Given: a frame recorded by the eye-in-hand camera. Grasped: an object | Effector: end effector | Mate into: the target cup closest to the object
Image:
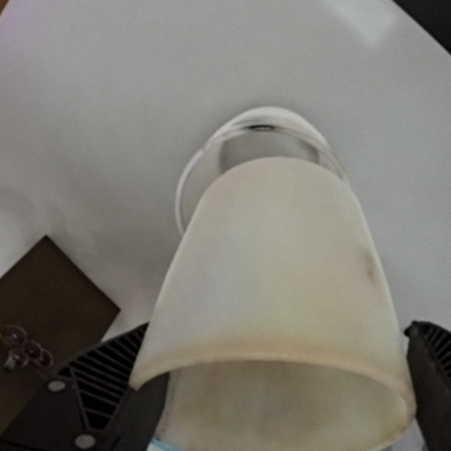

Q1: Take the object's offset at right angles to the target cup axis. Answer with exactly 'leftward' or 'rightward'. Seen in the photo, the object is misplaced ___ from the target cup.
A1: rightward
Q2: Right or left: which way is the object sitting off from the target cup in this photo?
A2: right
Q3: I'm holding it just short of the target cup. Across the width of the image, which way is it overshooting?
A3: To the right.
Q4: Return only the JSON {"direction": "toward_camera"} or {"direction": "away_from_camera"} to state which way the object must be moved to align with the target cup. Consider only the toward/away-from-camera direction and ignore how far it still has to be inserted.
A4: {"direction": "away_from_camera"}
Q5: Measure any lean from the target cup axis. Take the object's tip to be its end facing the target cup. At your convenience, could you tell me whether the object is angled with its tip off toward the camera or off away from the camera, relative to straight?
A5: Toward
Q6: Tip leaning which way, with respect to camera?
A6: Toward the camera.
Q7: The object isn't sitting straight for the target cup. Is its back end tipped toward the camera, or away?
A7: Away
